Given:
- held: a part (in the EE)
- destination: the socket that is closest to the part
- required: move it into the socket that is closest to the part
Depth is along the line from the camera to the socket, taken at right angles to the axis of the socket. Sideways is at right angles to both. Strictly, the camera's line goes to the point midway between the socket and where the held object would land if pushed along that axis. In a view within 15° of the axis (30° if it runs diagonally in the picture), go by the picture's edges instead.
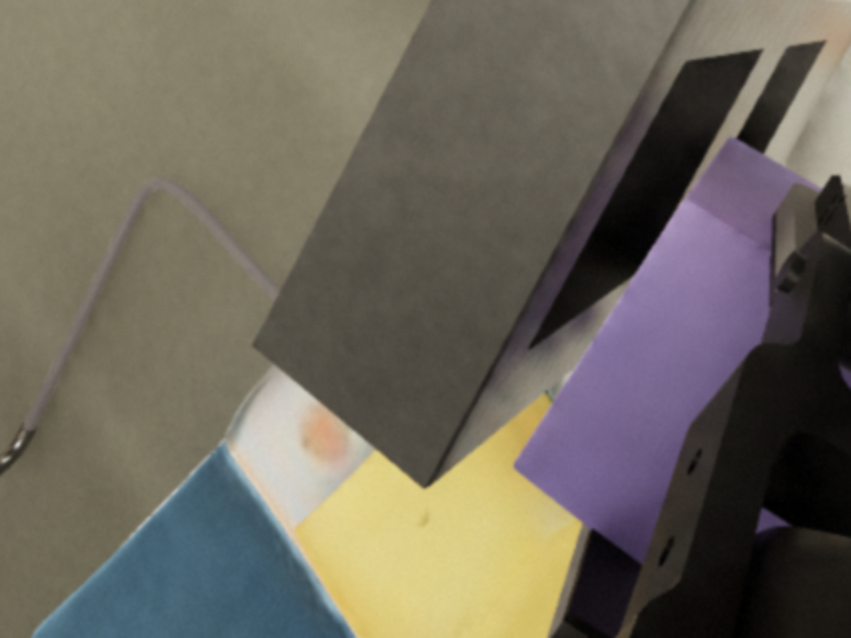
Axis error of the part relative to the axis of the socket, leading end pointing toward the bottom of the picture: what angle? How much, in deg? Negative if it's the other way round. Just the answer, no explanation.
-1
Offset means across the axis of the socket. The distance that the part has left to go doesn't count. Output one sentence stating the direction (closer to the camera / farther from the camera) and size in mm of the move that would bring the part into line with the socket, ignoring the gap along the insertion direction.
Move it 5.6 mm farther from the camera.
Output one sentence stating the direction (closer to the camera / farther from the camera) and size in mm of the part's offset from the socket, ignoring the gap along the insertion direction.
The part is 5.6 mm closer to the camera.
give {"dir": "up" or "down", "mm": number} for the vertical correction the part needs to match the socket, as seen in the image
{"dir": "up", "mm": 16.4}
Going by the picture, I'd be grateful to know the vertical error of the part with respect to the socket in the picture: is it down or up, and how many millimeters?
Down, 16.4 mm
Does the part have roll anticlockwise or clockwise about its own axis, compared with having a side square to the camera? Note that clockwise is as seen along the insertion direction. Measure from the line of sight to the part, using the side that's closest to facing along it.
Anticlockwise
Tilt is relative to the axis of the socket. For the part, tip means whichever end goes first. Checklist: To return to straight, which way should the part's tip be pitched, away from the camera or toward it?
The tip should be pitched 9° away from the camera.
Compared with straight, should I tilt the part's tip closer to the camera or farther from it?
Farther from the camera.
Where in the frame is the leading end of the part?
(634, 278)
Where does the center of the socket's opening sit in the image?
(660, 181)
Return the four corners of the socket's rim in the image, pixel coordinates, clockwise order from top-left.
(685, 59), (764, 48), (641, 270), (526, 351)
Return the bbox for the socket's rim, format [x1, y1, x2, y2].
[526, 48, 764, 351]
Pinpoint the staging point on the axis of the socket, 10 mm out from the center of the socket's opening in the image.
(705, 210)
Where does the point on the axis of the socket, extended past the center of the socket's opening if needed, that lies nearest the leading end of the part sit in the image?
(690, 201)
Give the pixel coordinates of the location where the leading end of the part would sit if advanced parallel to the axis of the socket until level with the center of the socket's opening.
(603, 256)
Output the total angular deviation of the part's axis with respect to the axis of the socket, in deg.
9°
